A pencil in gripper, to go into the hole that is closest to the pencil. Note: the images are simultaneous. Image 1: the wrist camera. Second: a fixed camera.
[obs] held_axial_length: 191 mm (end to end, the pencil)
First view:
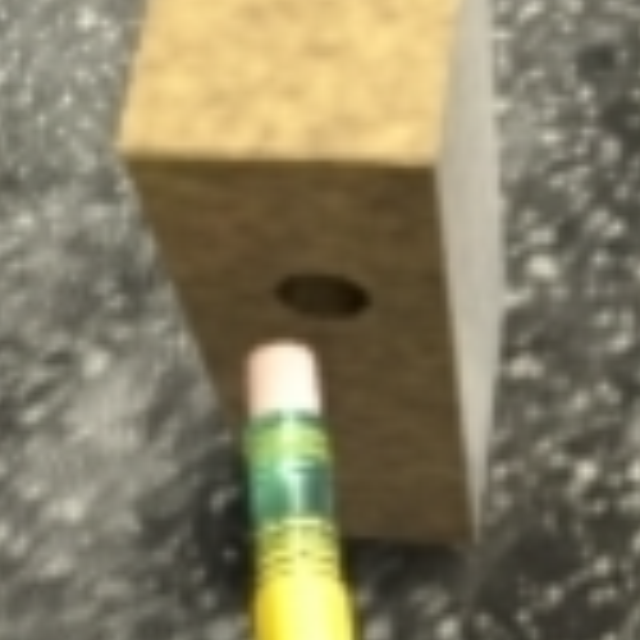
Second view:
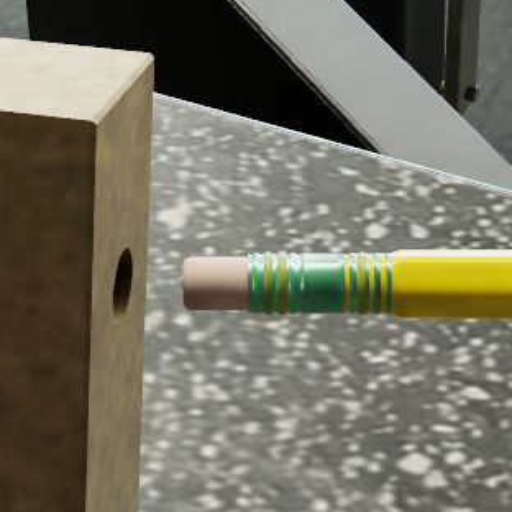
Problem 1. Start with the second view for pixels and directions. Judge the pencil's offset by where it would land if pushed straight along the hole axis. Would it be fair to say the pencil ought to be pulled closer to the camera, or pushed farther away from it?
pushed
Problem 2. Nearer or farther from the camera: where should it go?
farther
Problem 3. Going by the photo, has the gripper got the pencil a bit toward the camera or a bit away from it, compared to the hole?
A bit toward the camera, 3.3 mm.
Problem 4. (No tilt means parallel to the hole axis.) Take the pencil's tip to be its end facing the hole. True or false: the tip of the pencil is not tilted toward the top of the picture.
True
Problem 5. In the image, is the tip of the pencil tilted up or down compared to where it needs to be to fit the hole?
down
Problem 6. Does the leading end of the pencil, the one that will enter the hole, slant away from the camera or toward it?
toward
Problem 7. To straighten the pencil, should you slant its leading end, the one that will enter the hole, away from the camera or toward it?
away
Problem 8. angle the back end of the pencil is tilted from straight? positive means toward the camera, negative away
-10°
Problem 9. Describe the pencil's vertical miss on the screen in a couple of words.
Too far up
